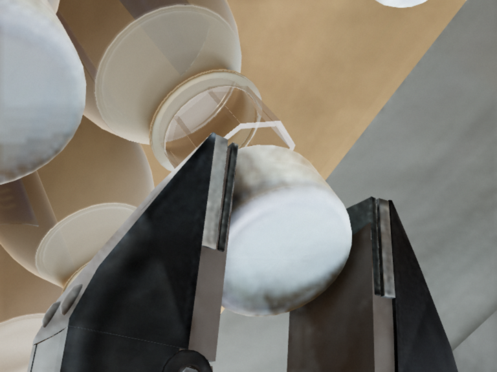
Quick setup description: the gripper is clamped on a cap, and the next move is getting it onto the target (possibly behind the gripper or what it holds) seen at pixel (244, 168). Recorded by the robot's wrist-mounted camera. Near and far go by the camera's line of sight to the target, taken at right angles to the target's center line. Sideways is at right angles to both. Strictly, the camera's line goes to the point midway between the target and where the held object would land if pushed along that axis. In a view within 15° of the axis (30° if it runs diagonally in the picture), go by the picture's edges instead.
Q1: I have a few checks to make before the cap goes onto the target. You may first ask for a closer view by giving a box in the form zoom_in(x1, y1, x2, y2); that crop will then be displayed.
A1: zoom_in(140, 110, 360, 330)
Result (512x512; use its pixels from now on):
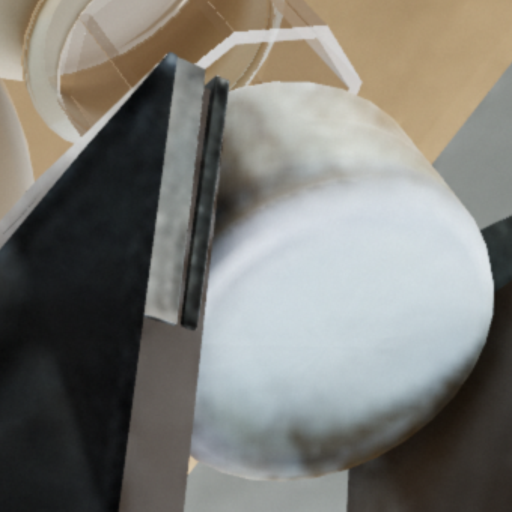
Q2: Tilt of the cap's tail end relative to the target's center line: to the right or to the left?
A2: Left
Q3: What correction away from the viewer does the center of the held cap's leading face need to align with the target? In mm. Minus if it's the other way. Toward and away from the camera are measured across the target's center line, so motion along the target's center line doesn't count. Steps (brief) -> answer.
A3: Leading end at (266, 233), target at (243, 136)
Gap along the axis ≈ 8.3 mm
Pushed straight on, it lands at (224, 178)
Its miss has a component of 21.6 px away from the viewer
Scale that way ≈ 6.2 px/mm
Offset = 21.6 / 6.2 = 3.5 mm
So: -3.5
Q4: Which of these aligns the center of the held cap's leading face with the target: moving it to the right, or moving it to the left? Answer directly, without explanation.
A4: Right
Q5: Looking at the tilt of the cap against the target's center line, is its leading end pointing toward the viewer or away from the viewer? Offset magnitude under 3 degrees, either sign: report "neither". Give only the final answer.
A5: Away
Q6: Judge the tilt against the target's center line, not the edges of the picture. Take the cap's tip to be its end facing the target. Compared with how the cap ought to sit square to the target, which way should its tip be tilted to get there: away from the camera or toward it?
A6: Toward it
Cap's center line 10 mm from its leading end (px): (297, 291)
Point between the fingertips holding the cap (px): (302, 211)
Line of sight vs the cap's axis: 36 degrees
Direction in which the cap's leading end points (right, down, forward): [-0.27, -0.47, 0.84]
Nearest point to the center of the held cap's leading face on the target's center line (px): (287, 191)
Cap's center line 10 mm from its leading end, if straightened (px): (321, 307)
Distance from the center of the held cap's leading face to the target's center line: 5.3 mm
